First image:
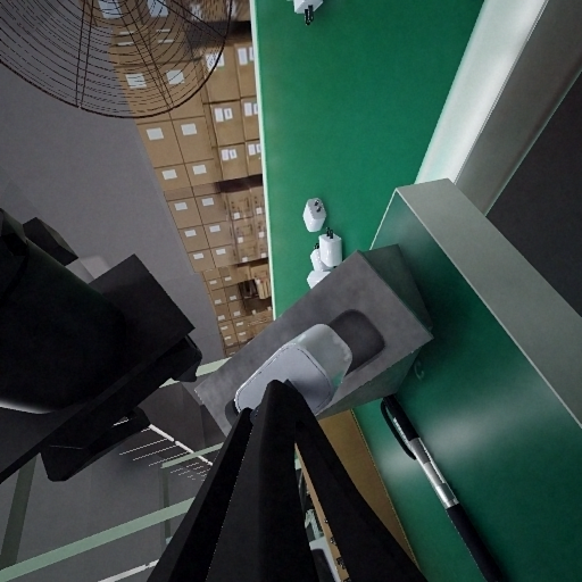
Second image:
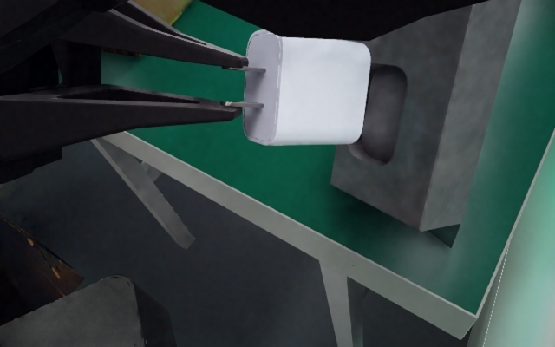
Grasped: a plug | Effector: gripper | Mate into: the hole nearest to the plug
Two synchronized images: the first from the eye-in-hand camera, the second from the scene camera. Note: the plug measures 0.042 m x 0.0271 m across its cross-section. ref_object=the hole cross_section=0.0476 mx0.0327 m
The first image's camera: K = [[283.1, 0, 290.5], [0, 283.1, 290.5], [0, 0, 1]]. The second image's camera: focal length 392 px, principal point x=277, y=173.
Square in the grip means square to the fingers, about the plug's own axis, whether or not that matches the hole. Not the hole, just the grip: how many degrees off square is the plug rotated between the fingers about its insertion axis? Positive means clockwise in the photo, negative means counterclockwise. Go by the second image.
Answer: -6°
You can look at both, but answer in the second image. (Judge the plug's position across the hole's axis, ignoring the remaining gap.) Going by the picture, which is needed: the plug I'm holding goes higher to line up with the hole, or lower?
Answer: lower
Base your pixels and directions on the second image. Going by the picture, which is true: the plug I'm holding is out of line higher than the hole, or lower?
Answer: higher
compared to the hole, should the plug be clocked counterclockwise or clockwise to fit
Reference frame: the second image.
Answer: clockwise
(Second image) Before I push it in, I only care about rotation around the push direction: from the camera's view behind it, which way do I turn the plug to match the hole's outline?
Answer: Clockwise
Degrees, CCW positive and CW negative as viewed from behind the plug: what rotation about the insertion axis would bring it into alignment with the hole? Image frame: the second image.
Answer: -5°
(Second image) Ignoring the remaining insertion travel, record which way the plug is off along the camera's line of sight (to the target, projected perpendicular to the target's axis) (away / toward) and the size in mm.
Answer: Toward, 7.0 mm
